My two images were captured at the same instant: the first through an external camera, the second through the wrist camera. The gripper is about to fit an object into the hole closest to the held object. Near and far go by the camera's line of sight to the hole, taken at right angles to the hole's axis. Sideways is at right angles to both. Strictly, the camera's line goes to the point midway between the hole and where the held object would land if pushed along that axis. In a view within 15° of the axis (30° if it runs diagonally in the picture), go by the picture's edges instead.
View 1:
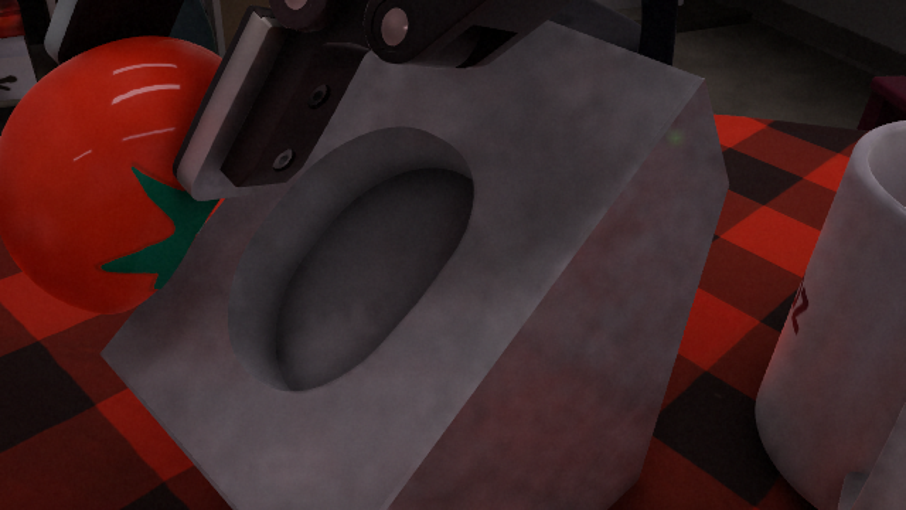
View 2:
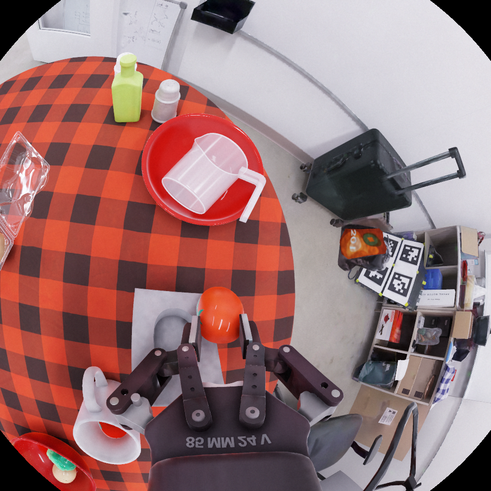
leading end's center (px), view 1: (146, 178)
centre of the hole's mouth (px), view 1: (341, 250)
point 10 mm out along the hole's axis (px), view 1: (315, 228)
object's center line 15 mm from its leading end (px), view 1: (85, 158)
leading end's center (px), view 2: (219, 317)
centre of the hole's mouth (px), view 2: (177, 336)
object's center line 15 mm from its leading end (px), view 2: (222, 307)
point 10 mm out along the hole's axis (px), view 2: (179, 333)
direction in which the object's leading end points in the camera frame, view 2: [-0.24, 0.84, 0.49]
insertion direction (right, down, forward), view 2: [-0.39, 0.68, 0.62]
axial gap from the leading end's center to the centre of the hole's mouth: 19.5 mm
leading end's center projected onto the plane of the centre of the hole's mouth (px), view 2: (213, 325)
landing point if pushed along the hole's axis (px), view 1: (206, 219)

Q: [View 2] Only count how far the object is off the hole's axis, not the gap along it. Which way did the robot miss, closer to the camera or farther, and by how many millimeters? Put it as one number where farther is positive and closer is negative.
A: +31.3 mm

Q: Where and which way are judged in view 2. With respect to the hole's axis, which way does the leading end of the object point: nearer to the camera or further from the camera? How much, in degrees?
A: nearer, 9°

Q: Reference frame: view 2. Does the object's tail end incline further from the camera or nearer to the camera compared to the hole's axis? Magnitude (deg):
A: further, 9°

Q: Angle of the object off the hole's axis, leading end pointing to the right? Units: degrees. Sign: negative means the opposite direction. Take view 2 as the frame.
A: 12

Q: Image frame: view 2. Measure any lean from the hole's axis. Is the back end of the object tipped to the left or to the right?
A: left

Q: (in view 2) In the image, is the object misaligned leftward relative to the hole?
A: No
